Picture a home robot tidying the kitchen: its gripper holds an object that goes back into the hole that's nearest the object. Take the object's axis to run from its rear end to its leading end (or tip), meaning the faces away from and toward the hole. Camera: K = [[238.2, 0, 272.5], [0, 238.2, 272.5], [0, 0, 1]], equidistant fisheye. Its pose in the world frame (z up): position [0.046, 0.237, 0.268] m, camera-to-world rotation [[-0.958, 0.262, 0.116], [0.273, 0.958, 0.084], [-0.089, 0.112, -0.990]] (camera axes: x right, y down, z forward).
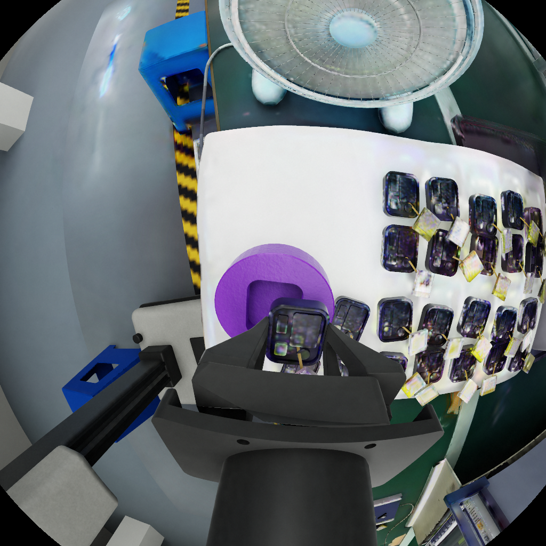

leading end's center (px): [296, 328]
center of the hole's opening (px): [273, 311]
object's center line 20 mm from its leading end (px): [296, 345]
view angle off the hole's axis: 33 degrees
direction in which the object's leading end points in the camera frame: [0.08, -0.34, 0.94]
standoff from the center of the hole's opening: 0.017 m
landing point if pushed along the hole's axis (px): [296, 315]
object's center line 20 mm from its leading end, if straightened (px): [295, 346]

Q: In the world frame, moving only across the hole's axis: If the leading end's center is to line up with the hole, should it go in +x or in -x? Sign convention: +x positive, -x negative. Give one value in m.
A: 0.017

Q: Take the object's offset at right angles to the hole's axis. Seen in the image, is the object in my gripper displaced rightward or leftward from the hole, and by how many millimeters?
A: Rightward, 18 mm

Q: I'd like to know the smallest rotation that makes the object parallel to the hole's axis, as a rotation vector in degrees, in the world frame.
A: [-3, 2, 0]

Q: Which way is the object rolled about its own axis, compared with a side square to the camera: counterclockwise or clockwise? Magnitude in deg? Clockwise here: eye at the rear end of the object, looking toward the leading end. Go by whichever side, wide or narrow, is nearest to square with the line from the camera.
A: clockwise, 8 degrees

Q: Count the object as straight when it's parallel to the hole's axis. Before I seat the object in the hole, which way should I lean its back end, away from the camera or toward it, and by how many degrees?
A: Away from the camera, by 4 degrees.

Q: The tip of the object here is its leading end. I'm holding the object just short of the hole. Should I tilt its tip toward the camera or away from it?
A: Toward the camera.

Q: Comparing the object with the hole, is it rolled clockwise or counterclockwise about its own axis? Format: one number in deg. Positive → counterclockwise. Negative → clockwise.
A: 0

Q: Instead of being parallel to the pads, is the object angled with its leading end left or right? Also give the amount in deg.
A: 0 degrees

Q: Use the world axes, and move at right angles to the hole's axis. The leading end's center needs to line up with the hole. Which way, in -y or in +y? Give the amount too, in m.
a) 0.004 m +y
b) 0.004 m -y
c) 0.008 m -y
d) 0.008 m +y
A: c

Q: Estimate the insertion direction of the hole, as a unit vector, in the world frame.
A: [-0.09, -0.27, -0.96]

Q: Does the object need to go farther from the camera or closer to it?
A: Closer to the camera, by 1 mm.

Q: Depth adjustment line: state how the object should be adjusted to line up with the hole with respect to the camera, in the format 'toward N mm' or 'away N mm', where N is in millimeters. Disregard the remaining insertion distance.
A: toward 1 mm

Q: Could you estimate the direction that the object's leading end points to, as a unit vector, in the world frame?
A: [-0.06, -0.22, -0.97]
